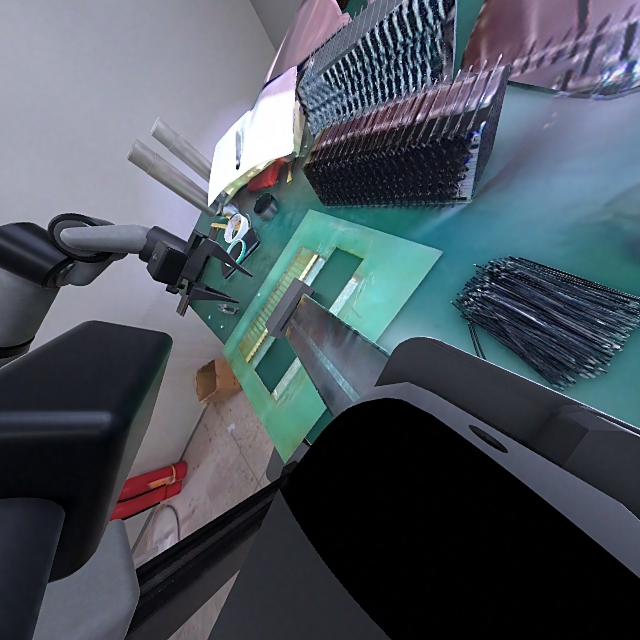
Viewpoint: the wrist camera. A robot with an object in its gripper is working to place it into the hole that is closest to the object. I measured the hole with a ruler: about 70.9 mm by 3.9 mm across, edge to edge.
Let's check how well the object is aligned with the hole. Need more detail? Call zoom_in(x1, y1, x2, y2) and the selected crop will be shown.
zoom_in(230, 270, 380, 420)
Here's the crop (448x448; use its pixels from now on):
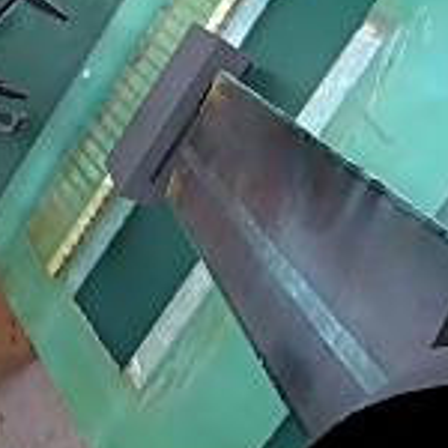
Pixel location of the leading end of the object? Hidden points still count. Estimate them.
[193, 134]
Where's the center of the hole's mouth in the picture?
[186, 127]
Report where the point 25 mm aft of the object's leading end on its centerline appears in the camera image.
[208, 151]
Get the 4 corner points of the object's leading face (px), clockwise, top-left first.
[218, 69], [224, 71], [169, 196], [163, 194]
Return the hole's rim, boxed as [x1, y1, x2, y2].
[147, 69, 226, 184]
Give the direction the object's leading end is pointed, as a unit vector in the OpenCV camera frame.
[-0.40, -0.35, 0.85]
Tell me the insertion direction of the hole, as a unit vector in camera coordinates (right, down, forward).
[-0.42, -0.37, 0.83]
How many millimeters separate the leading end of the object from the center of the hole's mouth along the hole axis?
Can't tell exactly from this far: about 0 to 31 mm. A closer look would help.
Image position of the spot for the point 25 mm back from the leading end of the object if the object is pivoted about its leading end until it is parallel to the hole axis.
[209, 152]
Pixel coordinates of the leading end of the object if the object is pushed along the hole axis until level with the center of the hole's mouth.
[185, 124]
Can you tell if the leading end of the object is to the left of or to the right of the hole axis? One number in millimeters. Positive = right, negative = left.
-1
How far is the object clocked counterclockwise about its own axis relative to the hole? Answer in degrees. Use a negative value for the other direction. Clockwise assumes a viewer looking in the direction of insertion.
10
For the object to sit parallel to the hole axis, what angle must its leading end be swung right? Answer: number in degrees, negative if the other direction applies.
-1
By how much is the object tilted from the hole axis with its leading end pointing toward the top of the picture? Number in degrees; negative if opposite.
-1
